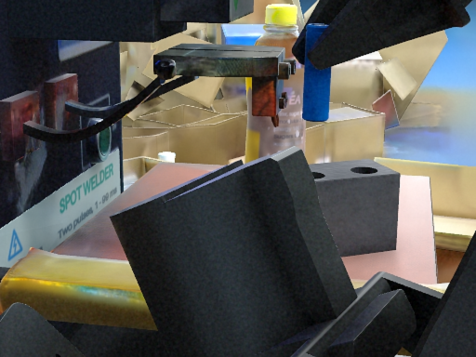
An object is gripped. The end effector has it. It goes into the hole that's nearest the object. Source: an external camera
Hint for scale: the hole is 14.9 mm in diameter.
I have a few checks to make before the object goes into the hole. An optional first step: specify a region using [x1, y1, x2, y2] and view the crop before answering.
[220, 20, 410, 210]
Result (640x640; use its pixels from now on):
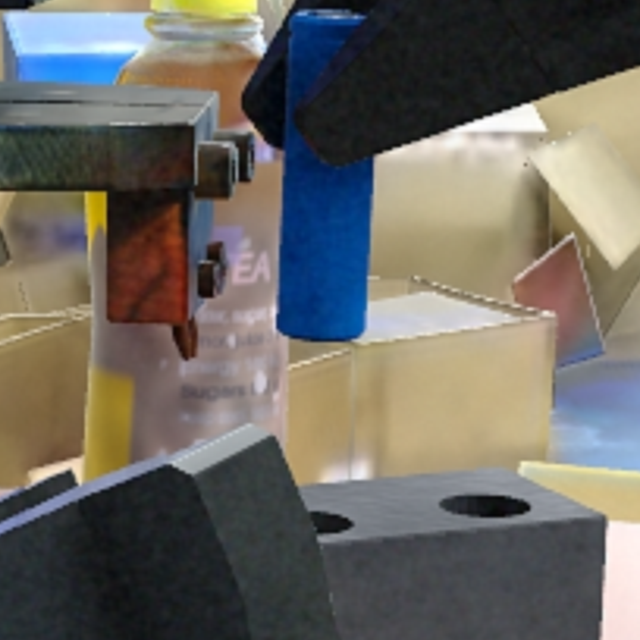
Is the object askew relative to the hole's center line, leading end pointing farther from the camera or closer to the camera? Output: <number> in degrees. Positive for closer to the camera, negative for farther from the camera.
0
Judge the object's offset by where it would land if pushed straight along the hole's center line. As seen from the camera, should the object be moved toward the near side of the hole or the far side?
near
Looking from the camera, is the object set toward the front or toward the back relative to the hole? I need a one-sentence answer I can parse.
It is set toward the back.
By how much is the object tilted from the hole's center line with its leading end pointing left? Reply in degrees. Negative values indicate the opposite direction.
1
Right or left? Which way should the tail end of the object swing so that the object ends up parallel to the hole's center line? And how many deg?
left, 1°
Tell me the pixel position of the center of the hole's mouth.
[306, 522]
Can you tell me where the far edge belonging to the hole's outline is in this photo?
[306, 510]
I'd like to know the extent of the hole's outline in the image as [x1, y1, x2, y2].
[258, 510, 353, 535]
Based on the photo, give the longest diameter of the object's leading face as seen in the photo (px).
90 px
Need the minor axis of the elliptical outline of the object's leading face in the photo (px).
17 px
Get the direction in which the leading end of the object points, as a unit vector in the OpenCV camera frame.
[-0.03, 0.96, 0.26]
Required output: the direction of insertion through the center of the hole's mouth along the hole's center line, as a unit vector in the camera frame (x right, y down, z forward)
[-0.01, 0.97, 0.26]
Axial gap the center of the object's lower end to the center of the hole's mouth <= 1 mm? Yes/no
no
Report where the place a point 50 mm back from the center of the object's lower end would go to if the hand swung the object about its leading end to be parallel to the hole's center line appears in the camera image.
[329, 14]
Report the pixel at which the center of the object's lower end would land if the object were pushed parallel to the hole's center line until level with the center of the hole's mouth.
[315, 509]
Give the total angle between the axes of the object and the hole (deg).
1°
